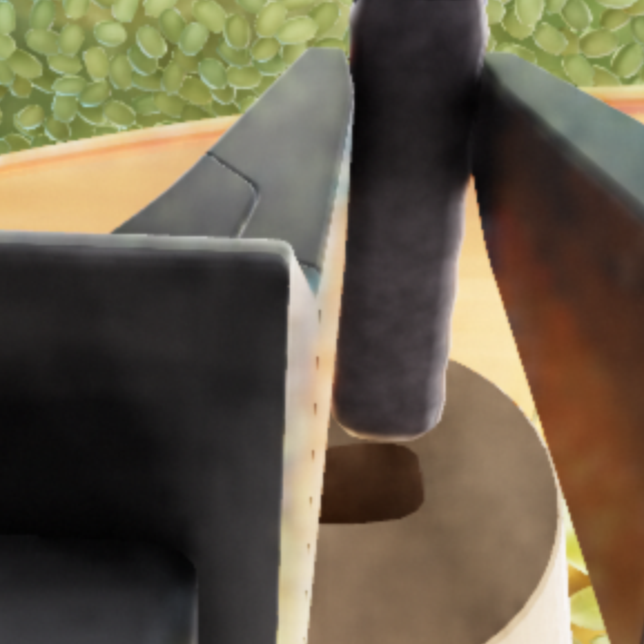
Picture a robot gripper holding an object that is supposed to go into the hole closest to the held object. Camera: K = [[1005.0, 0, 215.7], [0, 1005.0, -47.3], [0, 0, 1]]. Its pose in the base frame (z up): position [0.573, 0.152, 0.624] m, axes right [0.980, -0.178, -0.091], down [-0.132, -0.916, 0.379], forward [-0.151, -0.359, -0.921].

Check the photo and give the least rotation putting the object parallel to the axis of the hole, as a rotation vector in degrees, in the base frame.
[-1, 0, 10]
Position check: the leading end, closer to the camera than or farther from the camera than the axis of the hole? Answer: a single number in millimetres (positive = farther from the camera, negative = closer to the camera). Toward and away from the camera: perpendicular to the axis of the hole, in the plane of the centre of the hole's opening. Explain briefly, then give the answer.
Leading end at (381, 426), hole at (357, 482)
Gap along the axis ≈ 7.3 mm
Pushed straight in, it lands at (387, 469)
Its miss has a component of 9.3 px farther from the camera
Scale that way ≈ 6.76 px/mm
Offset = 9.3 / 6.76 = 1.4 mm
Answer: +1.4
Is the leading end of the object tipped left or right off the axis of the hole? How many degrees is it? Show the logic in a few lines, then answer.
Leading end at (381, 426)
50 mm back along its center line: (414, 79)
If it were straight, that would be at (329, 78)
The difference has a component of 83.2 px right
At about 9.45 px/mm, that's 83.2 / 9.45 = 8.8 mm
Its tail end leans asin(8.8 / 50) = 10° that way, so its leading end points left
Answer: 10° left
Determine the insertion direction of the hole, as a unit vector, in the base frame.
[-0.01, -1.00, 0.00]
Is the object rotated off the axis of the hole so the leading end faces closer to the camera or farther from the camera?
Farther
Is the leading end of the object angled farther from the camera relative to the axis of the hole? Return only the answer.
Yes
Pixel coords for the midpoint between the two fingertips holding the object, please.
(399, 95)
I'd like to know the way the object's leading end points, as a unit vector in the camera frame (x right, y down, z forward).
[-0.01, 0.92, 0.39]
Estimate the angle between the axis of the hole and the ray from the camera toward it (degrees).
40
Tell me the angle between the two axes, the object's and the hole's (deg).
10
